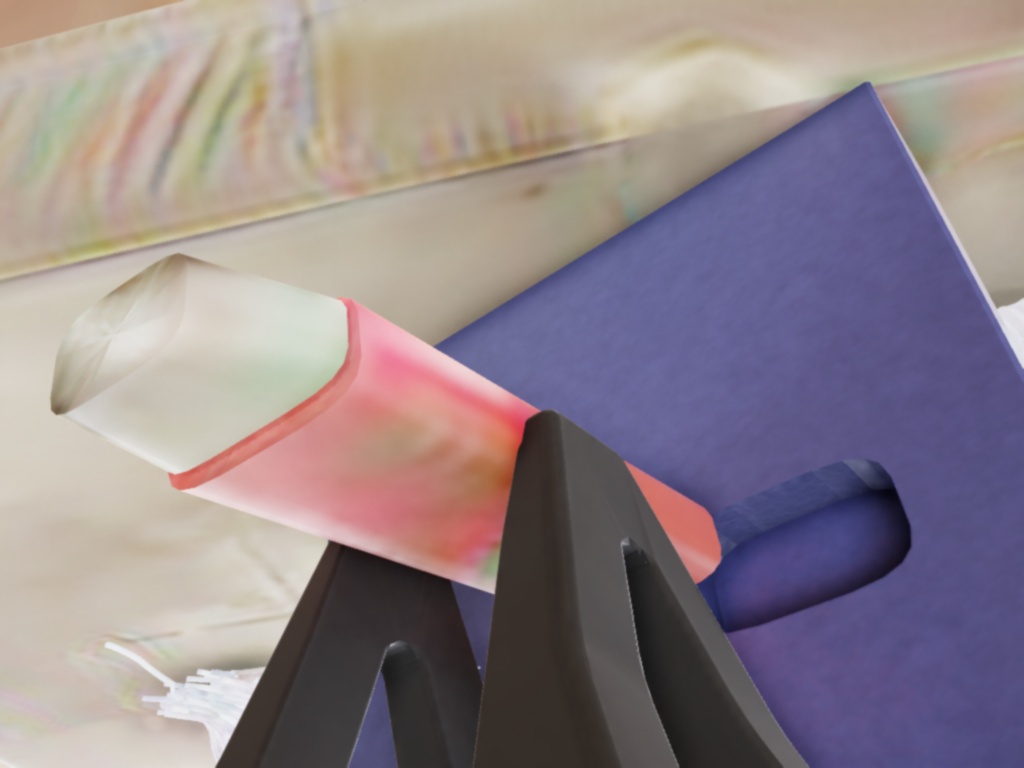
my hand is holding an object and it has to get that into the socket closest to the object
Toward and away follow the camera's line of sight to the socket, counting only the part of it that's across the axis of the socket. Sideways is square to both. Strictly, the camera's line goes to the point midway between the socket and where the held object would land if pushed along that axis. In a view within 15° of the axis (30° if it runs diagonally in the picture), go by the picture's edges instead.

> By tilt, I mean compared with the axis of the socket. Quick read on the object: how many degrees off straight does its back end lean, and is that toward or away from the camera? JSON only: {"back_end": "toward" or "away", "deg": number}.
{"back_end": "toward", "deg": 6}
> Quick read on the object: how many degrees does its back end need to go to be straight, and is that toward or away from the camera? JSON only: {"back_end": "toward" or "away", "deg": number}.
{"back_end": "away", "deg": 6}
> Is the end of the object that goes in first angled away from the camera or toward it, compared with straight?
away
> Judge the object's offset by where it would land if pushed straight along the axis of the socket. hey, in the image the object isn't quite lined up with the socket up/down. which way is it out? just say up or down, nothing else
down
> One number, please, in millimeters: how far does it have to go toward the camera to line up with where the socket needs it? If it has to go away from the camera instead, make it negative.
+15.7 mm
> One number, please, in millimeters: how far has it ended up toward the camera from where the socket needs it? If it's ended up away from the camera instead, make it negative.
-15.7 mm
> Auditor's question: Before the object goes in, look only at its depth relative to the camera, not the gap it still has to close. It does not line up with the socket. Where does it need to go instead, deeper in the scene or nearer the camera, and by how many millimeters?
Nearer the camera, 15.7 mm
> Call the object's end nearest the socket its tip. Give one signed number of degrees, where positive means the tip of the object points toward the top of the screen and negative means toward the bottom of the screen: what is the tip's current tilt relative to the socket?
3
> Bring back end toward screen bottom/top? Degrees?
Toward screen top, 3°
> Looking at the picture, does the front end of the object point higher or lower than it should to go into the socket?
higher
